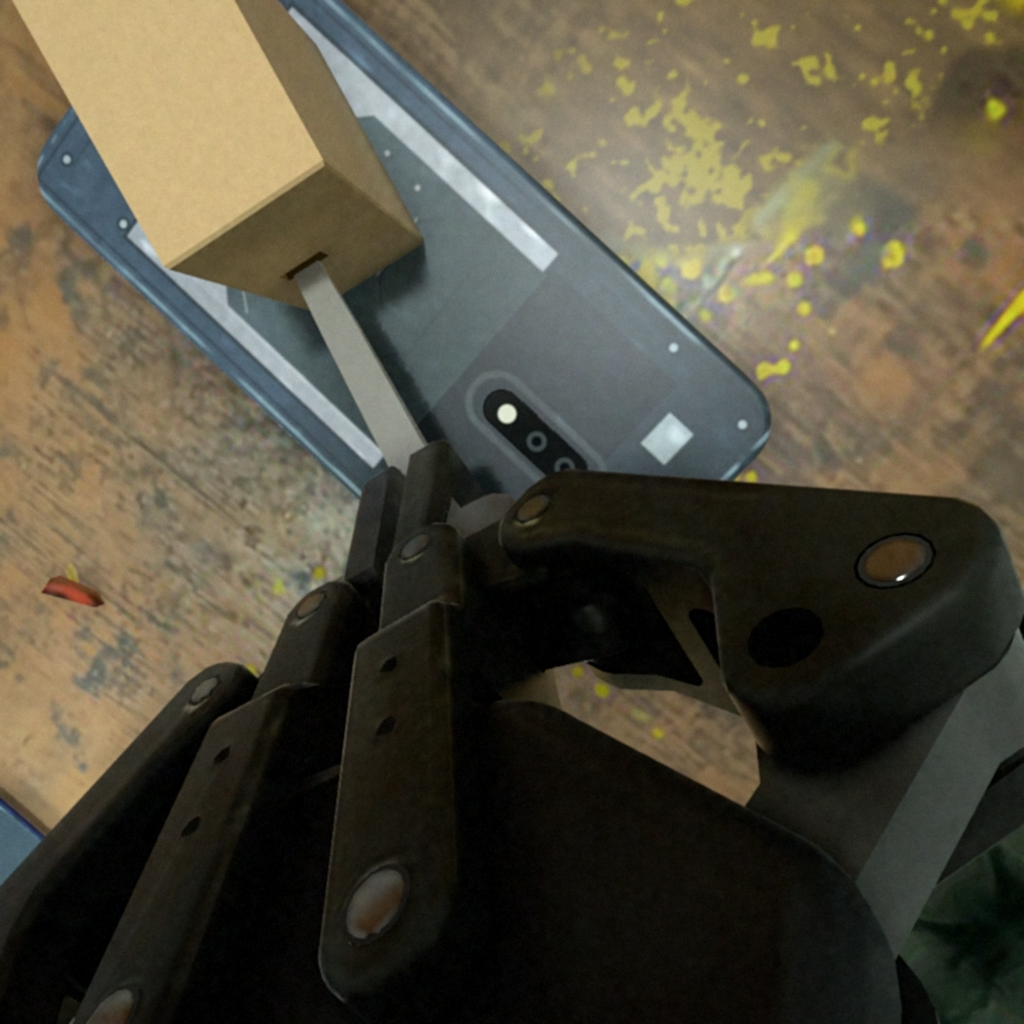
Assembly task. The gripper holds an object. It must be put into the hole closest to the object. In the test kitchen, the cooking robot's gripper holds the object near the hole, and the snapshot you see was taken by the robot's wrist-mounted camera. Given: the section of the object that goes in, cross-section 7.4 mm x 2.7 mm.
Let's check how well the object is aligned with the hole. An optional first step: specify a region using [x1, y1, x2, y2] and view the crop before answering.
[210, 200, 420, 410]
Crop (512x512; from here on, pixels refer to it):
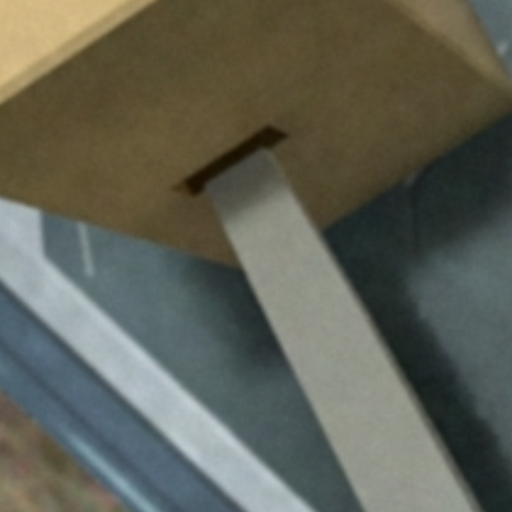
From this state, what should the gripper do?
Swing the object's tail end 5° away from the camera, pivoting on its leading end. Then slide it straight in.
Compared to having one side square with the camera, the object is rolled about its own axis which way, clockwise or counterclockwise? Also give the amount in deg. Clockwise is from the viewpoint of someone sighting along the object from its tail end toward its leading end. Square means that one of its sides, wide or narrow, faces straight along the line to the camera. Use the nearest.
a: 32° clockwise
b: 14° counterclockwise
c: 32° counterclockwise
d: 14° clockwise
b
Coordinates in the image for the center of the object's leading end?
(238, 169)
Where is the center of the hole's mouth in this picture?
(230, 162)
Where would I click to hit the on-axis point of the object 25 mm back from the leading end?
(388, 445)
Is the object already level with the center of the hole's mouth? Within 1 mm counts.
yes
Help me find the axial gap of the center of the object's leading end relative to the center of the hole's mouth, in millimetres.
0.6 mm
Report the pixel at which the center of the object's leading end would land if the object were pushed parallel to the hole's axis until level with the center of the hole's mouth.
(234, 162)
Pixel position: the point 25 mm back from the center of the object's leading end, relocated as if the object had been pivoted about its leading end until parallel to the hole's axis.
(394, 448)
